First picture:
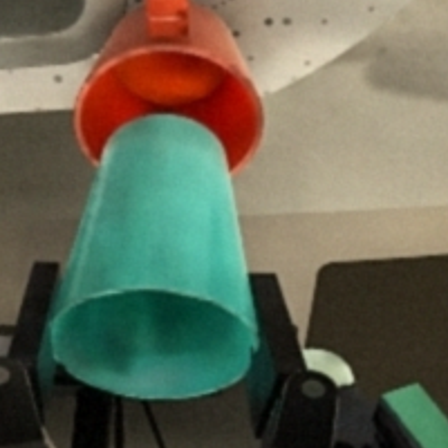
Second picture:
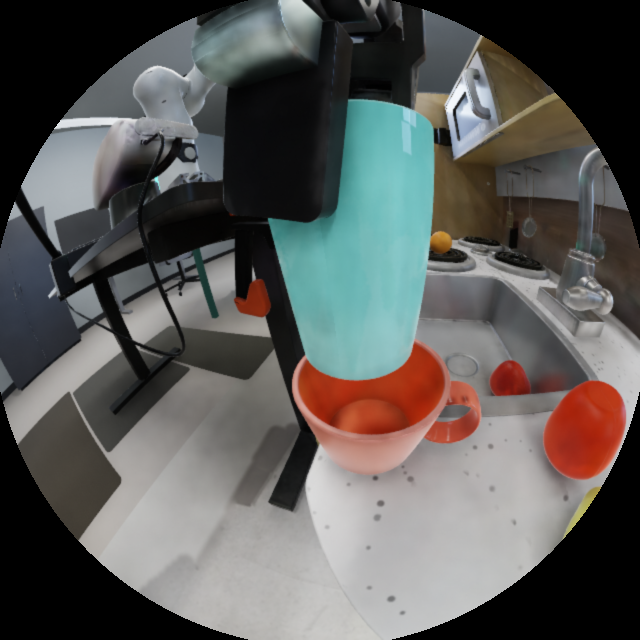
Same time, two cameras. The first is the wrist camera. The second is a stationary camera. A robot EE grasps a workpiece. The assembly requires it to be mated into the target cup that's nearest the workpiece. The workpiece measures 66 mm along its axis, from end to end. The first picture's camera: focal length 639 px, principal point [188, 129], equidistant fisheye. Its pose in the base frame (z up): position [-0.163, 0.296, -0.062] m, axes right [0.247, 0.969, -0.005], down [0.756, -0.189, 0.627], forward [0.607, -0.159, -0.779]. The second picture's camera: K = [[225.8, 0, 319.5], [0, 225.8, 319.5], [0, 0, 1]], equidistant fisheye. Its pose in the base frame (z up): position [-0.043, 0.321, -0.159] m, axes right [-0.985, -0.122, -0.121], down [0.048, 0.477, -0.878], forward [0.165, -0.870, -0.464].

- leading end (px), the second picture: [358, 345]
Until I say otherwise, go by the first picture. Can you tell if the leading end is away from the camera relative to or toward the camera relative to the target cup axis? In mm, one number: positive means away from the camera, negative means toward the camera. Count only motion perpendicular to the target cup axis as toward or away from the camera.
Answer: 4.9
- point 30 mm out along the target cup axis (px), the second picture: [371, 293]
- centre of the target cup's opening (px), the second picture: [371, 371]
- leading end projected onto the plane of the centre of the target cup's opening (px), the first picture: [165, 139]
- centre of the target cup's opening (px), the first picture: [168, 127]
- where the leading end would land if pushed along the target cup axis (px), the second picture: [359, 367]
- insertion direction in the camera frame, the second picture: [0.12, 0.88, 0.46]
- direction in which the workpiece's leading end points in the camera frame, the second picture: [0.12, 0.88, 0.46]
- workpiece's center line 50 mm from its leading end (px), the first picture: [156, 297]
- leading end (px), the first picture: [164, 161]
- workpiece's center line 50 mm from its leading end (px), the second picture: [347, 189]
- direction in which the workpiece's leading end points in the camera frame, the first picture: [0.01, -0.63, 0.78]
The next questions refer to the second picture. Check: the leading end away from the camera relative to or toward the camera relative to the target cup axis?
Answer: away
